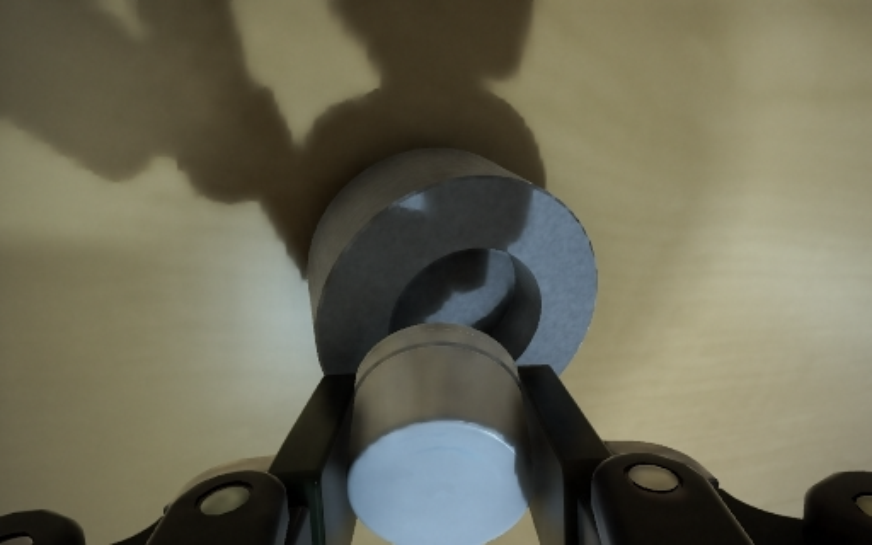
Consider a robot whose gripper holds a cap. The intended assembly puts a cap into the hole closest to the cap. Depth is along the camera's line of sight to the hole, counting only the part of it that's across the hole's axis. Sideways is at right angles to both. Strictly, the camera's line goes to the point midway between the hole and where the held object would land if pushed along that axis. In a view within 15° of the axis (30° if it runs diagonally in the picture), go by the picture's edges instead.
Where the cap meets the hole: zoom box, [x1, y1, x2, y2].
[150, 45, 650, 545]
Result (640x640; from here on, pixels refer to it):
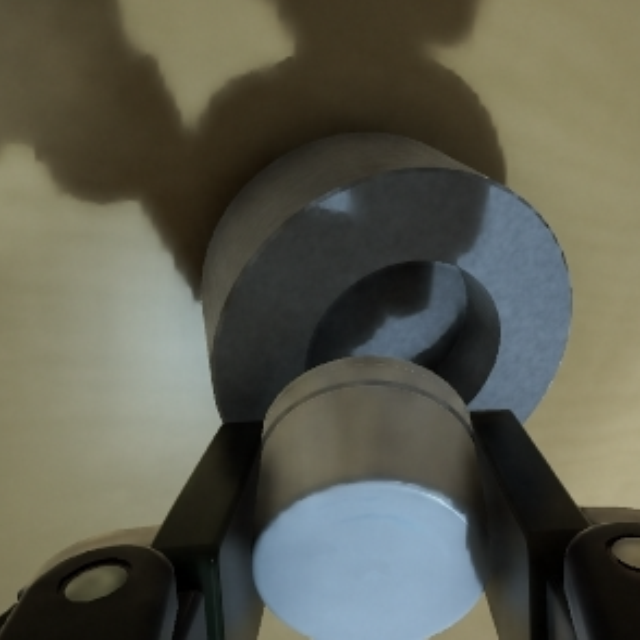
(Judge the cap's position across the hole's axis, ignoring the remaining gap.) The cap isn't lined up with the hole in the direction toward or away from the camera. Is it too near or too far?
Too far
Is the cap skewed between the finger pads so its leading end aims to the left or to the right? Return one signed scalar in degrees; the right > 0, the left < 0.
0
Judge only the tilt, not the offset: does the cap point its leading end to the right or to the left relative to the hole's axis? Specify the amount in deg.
14° right
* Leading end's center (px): (367, 445)
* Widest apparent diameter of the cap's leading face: 213 px
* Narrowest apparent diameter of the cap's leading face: 168 px
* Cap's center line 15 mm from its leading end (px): (370, 520)
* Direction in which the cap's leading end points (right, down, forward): [-0.02, -0.43, 0.90]
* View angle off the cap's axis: 40°
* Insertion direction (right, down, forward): [-0.29, -0.41, 0.86]
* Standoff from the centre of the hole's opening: 13.2 mm
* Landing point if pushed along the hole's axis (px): (345, 396)
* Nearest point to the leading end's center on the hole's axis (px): (436, 399)
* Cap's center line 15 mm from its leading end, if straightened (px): (400, 516)
